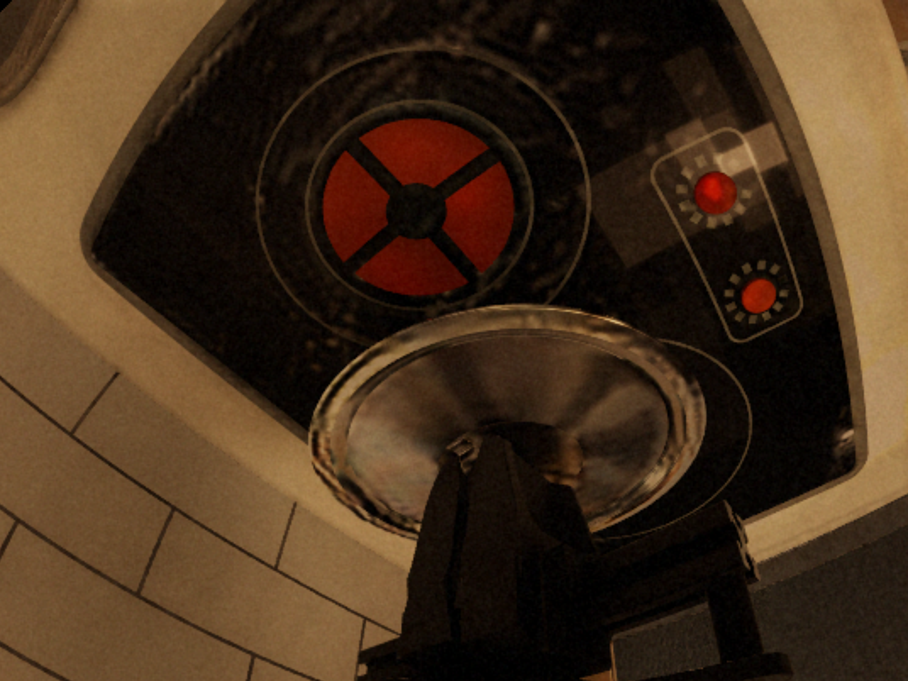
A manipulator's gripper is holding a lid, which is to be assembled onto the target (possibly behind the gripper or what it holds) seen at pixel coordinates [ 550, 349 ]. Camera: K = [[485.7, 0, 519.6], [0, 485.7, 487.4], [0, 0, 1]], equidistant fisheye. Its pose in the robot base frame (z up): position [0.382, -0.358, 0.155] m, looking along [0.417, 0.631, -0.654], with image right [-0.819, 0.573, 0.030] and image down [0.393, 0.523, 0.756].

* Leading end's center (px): (510, 457)
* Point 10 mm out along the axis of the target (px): (552, 368)
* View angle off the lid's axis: 55 degrees
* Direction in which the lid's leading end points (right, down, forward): [-0.09, -0.85, 0.52]
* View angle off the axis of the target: 33 degrees
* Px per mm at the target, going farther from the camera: 2.7
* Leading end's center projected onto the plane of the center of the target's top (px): (508, 366)
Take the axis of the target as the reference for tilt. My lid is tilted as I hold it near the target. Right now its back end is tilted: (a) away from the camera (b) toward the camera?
a
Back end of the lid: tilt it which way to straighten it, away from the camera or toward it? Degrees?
Toward the camera, 10°
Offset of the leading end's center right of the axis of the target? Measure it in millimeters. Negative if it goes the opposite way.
-13.4
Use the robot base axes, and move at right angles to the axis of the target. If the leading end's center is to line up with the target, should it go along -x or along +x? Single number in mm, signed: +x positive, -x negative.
-14.1
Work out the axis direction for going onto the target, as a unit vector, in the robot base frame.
[0.00, 0.00, -1.00]
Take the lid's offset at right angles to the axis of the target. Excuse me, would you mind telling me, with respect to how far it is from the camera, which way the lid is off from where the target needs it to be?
Too far from the camera
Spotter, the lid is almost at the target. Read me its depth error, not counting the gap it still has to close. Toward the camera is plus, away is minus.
-5.0 mm
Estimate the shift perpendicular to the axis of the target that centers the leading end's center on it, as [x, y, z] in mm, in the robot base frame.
[-14.1, 2.4, 0.0]
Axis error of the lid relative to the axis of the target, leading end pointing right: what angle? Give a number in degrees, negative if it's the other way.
-3
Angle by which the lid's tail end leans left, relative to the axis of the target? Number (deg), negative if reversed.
-3
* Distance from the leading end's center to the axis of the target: 14.3 mm
